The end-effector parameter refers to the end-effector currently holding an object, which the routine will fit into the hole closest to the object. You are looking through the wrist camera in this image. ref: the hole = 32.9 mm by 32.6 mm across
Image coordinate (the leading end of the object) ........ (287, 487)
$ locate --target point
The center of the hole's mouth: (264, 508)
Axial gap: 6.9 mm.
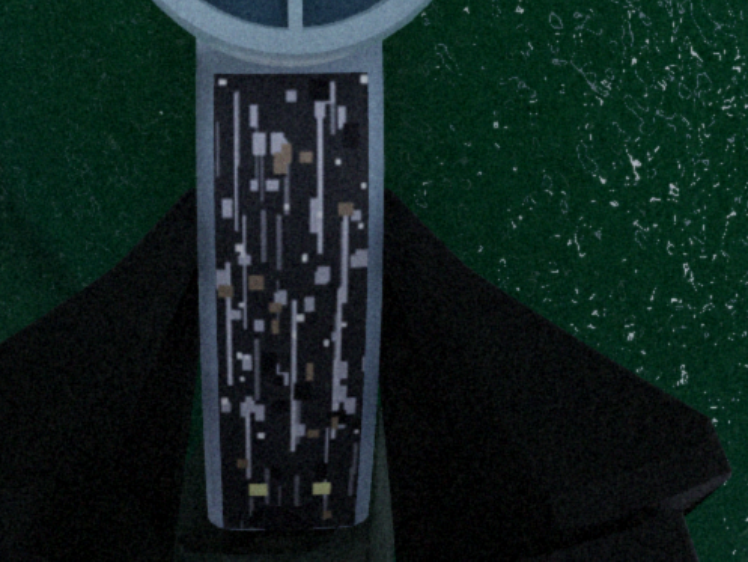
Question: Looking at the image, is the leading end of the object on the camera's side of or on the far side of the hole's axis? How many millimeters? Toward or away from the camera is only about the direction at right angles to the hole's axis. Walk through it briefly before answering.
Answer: Leading end at (287, 487), hole at (264, 508)
Gap along the axis ≈ 6.9 mm
Pushed straight in, it lands at (293, 509)
Its miss has a component of 7.9 px towards the camera
Scale that way ≈ 2.52 px/mm
Offset = 7.9 / 2.52 = 3.1 mm
=> camera's side, 3.1 mm
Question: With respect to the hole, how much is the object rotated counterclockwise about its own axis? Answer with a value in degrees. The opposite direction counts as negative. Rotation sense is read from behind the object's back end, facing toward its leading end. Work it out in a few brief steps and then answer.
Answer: Across its leading end, its midline runs from (212, 486) to (361, 483)
Matched to the hole, that would run from (214, 478) to (362, 491)
So it's rolled about 11° counterclockwise
=> 11
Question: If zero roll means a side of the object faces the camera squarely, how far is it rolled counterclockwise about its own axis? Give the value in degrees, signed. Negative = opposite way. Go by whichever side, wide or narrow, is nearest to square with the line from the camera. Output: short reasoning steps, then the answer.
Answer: Across its leading end, its midline runs from (212, 486) to (361, 483)
Square to the camera, that would run from (212, 484) to (361, 484)
So it's rolled about 2° counterclockwise
=> 2
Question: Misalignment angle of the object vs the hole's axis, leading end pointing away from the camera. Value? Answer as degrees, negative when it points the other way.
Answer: 4
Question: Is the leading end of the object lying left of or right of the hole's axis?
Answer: right
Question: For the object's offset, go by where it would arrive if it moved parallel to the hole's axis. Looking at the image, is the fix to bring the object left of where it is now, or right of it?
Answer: The fix is to bring it left.
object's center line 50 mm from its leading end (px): (288, 282)
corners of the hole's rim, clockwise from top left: (213, 471), (346, 462), (330, 551), (169, 551)
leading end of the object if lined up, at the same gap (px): (257, 486)
